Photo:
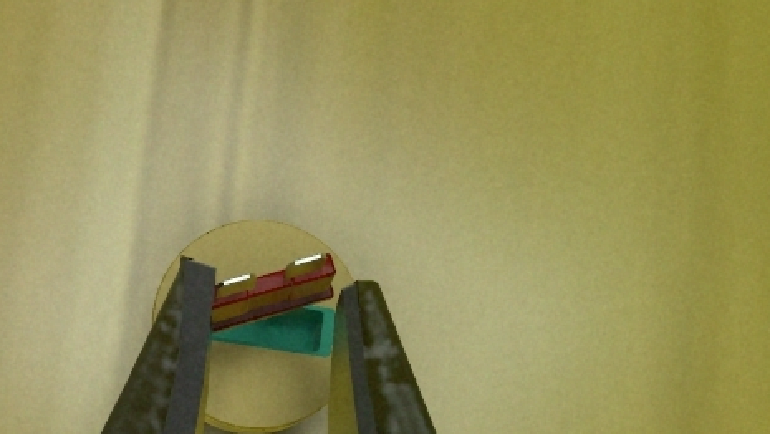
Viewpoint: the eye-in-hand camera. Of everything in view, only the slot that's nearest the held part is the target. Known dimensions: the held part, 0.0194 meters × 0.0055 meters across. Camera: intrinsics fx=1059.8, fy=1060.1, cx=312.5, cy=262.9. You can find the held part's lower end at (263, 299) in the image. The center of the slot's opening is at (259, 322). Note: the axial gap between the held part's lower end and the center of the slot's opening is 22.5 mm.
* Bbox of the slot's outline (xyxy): [192, 292, 324, 352]
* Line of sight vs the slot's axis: 8.7°
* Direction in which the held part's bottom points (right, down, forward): [-0.10, 0.23, 0.97]
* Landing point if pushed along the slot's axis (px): (255, 322)
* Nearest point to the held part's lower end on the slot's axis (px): (267, 299)
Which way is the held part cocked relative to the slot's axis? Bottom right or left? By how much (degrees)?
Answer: Right, 0.2°
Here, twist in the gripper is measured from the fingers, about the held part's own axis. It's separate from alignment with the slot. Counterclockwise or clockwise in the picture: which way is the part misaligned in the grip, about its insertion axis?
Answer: counterclockwise
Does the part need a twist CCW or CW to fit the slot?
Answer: It needs a 25.1° twist CW.
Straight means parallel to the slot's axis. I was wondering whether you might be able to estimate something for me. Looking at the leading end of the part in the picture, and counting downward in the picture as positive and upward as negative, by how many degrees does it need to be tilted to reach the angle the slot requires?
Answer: -1.7°
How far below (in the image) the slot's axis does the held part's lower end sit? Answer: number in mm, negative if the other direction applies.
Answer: 0
